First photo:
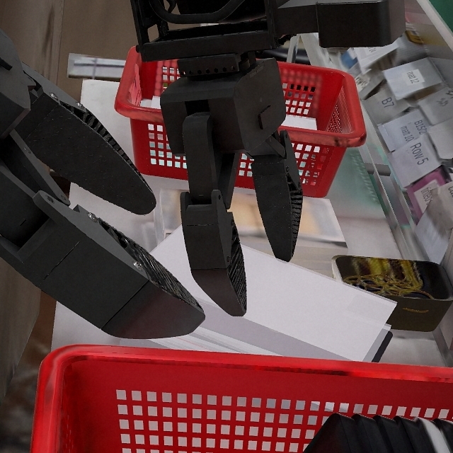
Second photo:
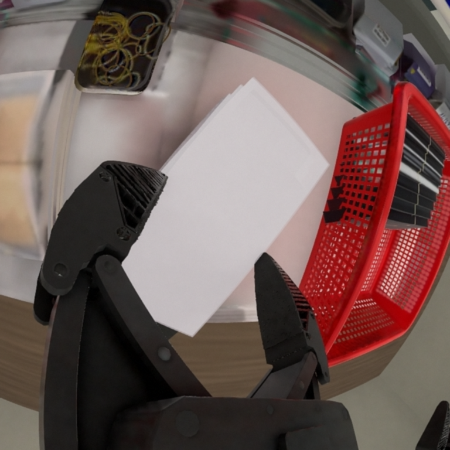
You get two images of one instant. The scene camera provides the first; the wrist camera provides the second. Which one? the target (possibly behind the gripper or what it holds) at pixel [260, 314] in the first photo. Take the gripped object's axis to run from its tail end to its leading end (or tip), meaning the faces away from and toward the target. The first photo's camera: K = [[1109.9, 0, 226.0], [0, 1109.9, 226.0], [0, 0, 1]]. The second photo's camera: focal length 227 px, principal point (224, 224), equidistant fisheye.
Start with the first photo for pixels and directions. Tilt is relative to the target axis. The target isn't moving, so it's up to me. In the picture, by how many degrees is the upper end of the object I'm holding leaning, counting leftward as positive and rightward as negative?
-2°
